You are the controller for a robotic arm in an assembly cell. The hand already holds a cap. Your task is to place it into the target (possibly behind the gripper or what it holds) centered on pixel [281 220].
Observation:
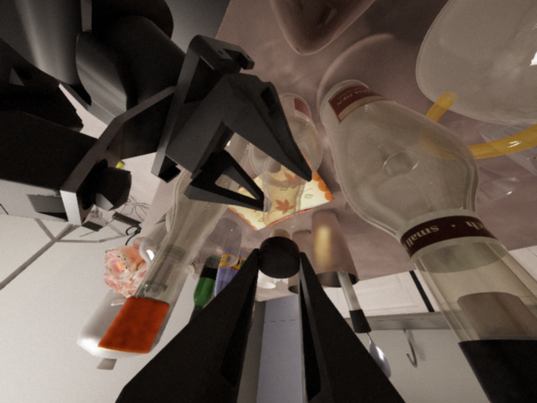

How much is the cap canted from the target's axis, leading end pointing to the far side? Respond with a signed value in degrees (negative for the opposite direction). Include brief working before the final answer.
If it were straight, the cap would be seen about 58° from end-on
It's seen about 44° from end-on
Its back end leans 58 - 44 = 14° to the near side, so its leading end points to the far side
Answer: +14
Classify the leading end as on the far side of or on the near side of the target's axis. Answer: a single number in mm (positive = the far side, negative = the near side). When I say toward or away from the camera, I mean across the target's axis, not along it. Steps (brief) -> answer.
Leading end at [280, 235], target at [281, 220]
Gap along the axis ≈ 9.2 mm
Pushed straight in, it lands at [280, 226]
Its miss has a component of 5.2 px to the far side
Scale that way ≈ 0.75 px/mm
Offset = 5.2 / 0.75 = 6.9 mm
Answer: +6.9
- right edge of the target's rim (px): [296, 221]
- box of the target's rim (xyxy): [266, 211, 296, 229]
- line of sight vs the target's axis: 52°
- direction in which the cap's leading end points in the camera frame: [0.11, -0.52, 0.85]
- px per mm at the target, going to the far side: 0.8
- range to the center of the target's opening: 12.7 cm
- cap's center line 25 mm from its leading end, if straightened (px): [278, 268]
